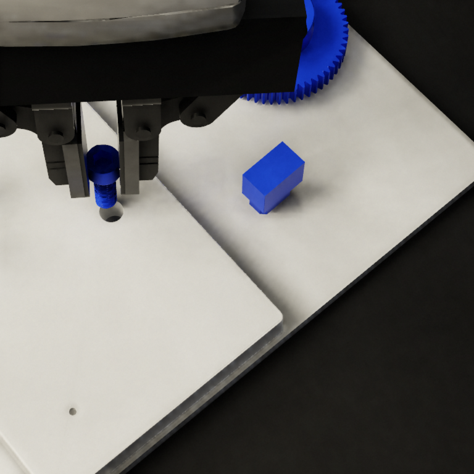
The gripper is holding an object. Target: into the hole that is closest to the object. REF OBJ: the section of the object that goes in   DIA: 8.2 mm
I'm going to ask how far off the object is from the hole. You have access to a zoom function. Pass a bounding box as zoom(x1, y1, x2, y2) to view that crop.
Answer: zoom(60, 150, 160, 250)
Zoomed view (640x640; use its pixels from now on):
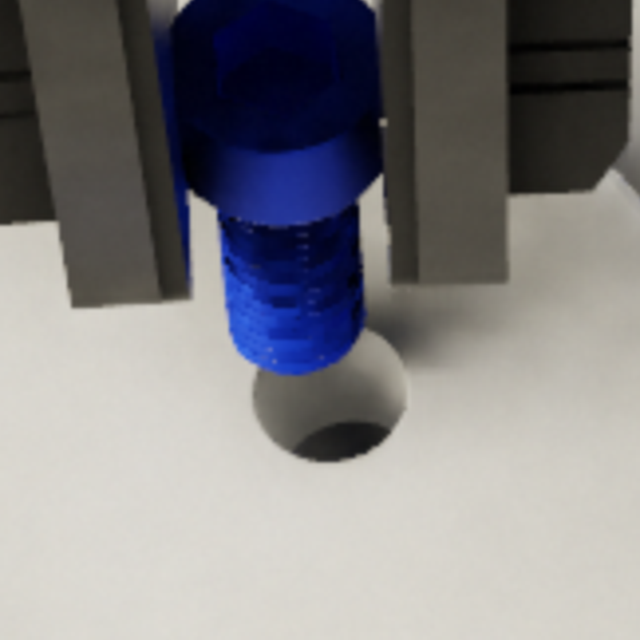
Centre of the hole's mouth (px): (330, 391)
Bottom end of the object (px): (296, 316)
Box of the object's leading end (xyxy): [226, 257, 365, 376]
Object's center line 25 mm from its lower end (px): (278, 89)
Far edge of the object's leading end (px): (282, 258)
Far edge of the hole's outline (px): (315, 324)
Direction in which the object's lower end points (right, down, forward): [-0.06, 0.48, 0.87]
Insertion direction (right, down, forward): [-0.01, 0.40, 0.91]
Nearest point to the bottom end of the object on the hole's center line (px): (325, 368)
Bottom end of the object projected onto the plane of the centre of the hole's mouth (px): (301, 339)

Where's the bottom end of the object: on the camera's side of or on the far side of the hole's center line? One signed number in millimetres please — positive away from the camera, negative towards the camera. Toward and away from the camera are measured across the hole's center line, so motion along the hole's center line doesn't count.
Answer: 3.8

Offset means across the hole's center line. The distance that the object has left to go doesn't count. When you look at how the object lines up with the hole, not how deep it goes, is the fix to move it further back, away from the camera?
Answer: No

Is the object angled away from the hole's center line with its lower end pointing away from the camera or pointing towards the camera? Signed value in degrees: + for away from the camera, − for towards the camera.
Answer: -4

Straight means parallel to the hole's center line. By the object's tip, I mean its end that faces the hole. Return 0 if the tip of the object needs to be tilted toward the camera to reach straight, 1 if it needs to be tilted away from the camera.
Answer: 1
